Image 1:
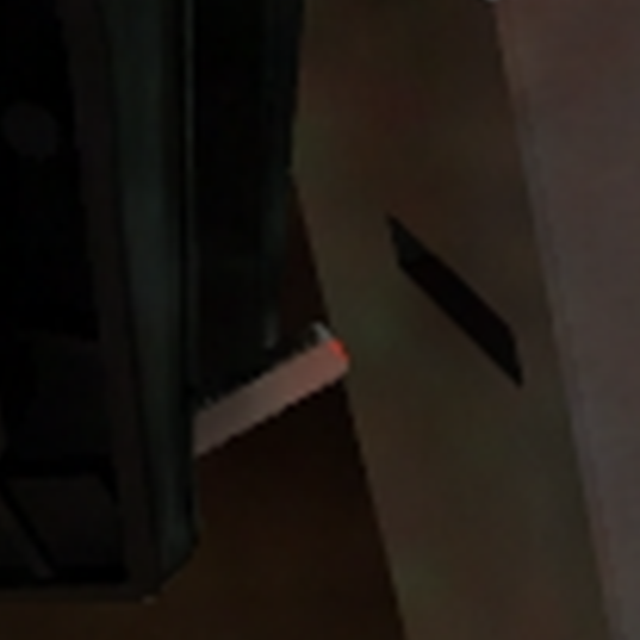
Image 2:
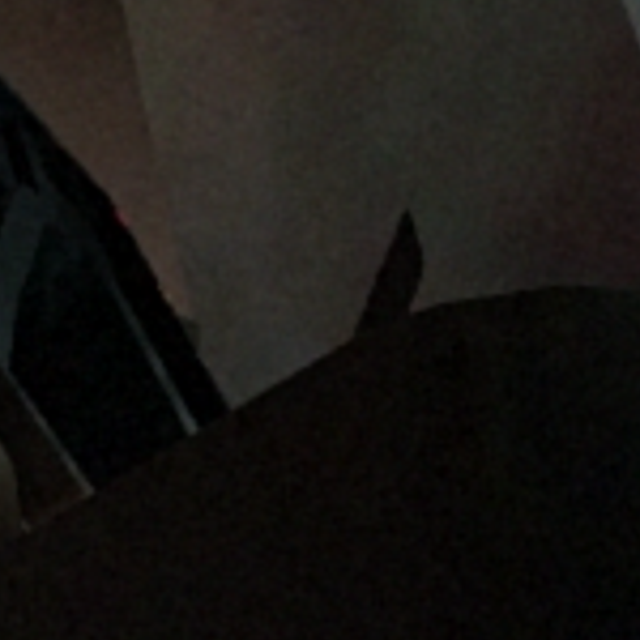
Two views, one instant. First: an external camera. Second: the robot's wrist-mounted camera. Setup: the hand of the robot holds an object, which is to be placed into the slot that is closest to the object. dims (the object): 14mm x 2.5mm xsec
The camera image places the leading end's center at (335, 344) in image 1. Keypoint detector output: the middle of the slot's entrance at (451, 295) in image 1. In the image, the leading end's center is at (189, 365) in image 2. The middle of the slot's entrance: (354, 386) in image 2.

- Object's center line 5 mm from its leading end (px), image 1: (253, 390)
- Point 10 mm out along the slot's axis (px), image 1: (277, 360)
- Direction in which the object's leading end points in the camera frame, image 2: [0.94, 0.33, 0.11]
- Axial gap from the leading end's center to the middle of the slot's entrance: 6.8 mm
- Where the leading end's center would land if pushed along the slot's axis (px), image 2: (351, 387)
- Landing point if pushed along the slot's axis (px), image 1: (453, 300)

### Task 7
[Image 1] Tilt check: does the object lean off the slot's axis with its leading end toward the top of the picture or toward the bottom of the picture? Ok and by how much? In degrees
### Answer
Up, 9.1°

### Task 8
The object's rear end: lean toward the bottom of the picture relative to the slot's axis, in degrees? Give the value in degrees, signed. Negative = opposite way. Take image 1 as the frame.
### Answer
9.1

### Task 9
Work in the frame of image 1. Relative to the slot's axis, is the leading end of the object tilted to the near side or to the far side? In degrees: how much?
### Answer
Near side, 10.6°

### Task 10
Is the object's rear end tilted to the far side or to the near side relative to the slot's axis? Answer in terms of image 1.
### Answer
Far side

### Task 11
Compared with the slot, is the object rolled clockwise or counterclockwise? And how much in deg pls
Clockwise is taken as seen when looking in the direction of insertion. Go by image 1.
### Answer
Counterclockwise, 8.6°

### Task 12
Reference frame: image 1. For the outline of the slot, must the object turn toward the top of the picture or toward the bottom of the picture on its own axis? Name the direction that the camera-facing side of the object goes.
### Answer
Down

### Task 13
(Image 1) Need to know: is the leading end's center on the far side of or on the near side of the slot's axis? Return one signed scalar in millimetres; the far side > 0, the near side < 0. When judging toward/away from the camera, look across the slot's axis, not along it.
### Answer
0.0

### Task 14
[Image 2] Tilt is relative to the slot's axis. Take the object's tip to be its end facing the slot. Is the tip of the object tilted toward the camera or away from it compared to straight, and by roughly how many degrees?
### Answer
Toward the camera, 8.2°

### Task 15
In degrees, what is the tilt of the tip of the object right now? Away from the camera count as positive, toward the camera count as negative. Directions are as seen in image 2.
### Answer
-8.2°
